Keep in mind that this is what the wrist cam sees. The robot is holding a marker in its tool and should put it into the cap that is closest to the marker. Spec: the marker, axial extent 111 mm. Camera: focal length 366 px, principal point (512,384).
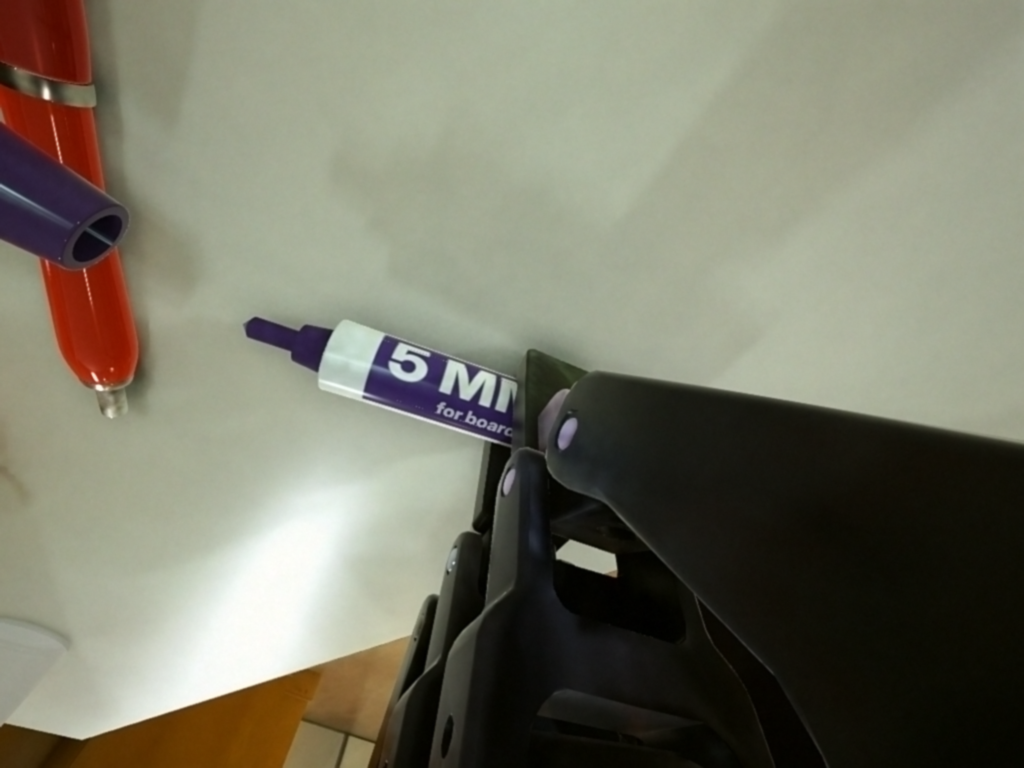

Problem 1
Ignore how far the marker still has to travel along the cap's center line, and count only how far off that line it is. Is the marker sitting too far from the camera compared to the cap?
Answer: No

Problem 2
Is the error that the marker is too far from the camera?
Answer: No

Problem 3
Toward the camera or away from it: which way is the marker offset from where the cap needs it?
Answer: Toward

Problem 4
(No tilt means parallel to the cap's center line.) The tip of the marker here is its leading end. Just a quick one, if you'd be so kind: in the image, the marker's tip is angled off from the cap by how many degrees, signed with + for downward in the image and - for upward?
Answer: +13°

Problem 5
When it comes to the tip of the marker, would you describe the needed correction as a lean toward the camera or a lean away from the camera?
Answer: Toward
